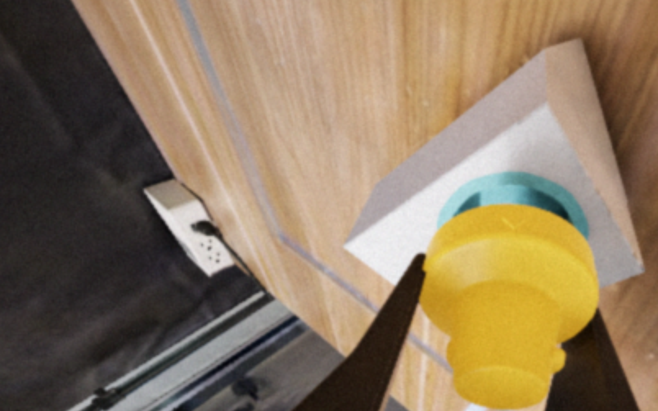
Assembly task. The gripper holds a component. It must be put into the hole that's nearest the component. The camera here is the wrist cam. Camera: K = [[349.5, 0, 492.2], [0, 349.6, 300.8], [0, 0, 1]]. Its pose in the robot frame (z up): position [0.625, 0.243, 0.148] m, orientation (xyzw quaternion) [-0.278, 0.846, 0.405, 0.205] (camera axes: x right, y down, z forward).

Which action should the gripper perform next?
Shift the component 17 mm further from the camera. Then guide it straight in.
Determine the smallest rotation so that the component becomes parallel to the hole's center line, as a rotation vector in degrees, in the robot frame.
[0, 0, 0]
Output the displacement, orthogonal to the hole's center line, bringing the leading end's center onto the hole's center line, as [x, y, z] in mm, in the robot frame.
[-5.2, 16.1, -1.5]
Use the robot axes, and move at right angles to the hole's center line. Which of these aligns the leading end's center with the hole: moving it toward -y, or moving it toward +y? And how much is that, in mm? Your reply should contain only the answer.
+y, 16 mm
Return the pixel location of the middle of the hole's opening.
x=511, y=240
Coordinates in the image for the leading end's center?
x=508, y=274
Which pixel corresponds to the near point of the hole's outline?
x=515, y=184
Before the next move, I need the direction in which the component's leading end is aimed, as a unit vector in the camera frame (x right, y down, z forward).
[0.08, -0.77, 0.64]
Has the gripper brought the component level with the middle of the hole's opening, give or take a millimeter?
no
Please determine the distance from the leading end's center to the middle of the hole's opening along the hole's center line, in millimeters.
32 mm
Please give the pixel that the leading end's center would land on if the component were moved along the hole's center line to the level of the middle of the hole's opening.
x=513, y=197
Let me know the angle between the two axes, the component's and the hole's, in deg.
0°
